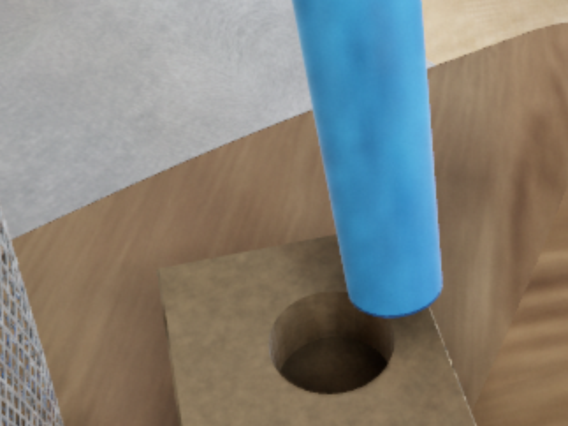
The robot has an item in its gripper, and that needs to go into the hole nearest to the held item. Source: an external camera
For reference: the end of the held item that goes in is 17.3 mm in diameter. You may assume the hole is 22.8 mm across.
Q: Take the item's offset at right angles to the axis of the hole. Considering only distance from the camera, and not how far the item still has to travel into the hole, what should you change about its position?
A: Move it closer to the camera

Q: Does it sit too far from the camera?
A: Yes.

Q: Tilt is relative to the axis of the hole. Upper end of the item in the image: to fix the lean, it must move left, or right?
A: right

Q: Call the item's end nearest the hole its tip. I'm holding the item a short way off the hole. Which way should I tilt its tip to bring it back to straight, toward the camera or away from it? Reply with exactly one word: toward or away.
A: away

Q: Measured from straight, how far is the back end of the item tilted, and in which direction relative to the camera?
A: 12.8°, away from the camera
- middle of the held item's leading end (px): (395, 286)
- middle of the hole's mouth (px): (332, 340)
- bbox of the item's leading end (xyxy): [348, 258, 442, 318]
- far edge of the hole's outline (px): (332, 291)
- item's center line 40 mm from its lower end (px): (367, 78)
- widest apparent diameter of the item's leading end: 95 px
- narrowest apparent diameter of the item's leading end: 59 px
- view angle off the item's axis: 51.6°
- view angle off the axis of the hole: 35.2°
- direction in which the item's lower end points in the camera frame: [0.07, 0.77, 0.64]
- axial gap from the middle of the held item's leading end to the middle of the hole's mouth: 7.4 mm
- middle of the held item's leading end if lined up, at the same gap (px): (330, 315)
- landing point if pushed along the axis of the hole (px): (394, 311)
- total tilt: 14.3°
